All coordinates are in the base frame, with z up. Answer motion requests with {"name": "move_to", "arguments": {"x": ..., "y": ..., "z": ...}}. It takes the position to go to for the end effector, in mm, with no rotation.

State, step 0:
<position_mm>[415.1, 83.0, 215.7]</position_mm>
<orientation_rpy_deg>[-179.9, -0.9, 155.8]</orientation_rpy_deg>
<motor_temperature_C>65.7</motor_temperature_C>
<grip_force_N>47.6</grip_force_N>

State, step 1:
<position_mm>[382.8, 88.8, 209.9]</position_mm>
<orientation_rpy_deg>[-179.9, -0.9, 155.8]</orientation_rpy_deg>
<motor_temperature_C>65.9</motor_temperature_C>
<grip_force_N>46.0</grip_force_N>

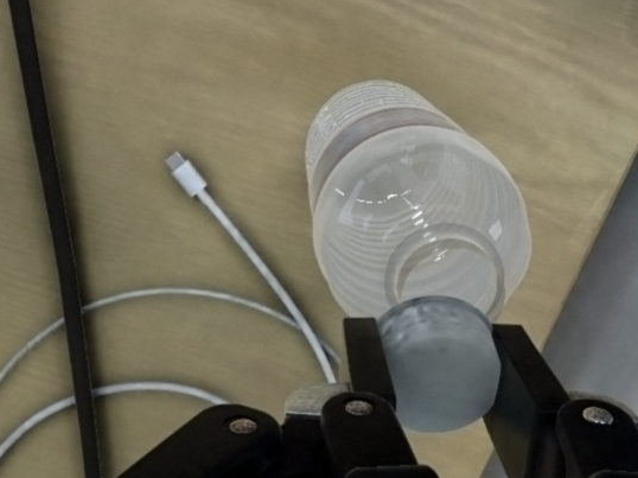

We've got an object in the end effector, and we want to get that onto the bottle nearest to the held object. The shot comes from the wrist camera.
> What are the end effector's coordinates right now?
[382.8, 88.8, 209.9]
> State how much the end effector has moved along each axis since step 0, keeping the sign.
[-32.3, 5.8, -5.8]
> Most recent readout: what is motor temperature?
65.9 C
